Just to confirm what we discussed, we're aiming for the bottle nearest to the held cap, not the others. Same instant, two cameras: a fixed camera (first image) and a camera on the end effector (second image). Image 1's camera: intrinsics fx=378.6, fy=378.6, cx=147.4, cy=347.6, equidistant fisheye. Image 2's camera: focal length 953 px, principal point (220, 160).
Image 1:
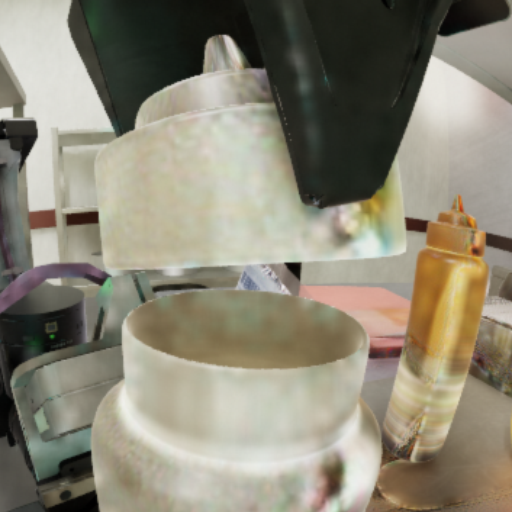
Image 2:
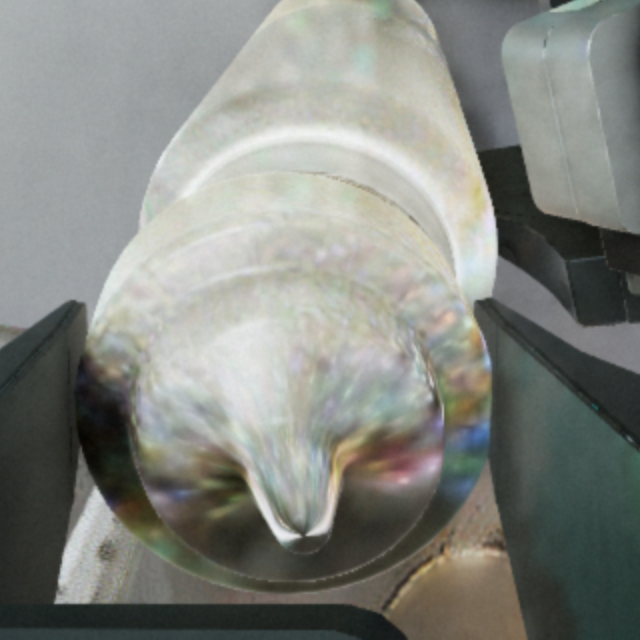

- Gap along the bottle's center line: 0.014 m
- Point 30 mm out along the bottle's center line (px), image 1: (249, 173)
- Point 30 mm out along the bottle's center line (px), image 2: (285, 405)
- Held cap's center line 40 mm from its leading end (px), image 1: (230, 64)
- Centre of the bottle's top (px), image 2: (301, 312)
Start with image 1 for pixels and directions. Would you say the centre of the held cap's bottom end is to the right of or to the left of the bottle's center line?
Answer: Right
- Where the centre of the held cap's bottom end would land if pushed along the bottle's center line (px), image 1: (251, 321)
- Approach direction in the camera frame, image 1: [0.03, 0.93, 0.38]
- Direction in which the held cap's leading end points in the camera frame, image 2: [0.03, -0.25, 0.97]
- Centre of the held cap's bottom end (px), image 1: (254, 253)
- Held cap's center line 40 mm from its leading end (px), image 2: (289, 502)
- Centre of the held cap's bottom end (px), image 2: (279, 350)
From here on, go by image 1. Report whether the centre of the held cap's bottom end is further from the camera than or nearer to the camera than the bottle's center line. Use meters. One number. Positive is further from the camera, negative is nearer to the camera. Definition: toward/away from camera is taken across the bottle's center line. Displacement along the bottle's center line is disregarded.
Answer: -0.002
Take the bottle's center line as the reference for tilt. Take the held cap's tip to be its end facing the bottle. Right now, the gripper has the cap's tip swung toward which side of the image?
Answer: Right
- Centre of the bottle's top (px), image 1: (246, 317)
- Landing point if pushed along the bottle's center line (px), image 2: (288, 310)
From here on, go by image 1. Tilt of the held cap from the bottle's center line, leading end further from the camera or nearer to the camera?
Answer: Nearer
